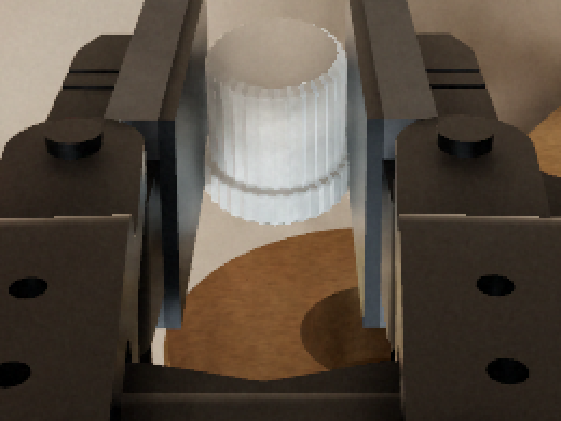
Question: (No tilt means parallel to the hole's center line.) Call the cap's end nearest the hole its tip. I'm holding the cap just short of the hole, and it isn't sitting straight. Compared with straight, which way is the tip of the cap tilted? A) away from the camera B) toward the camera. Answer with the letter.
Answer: A
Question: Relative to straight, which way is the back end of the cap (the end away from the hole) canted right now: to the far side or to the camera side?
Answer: Camera side
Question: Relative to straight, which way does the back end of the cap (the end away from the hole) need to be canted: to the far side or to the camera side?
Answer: Far side
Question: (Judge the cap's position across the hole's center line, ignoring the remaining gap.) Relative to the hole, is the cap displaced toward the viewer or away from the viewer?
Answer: Away from the viewer
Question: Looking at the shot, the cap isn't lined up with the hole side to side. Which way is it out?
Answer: Left
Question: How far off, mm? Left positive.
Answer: 13.5 mm
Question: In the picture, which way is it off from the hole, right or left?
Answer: left
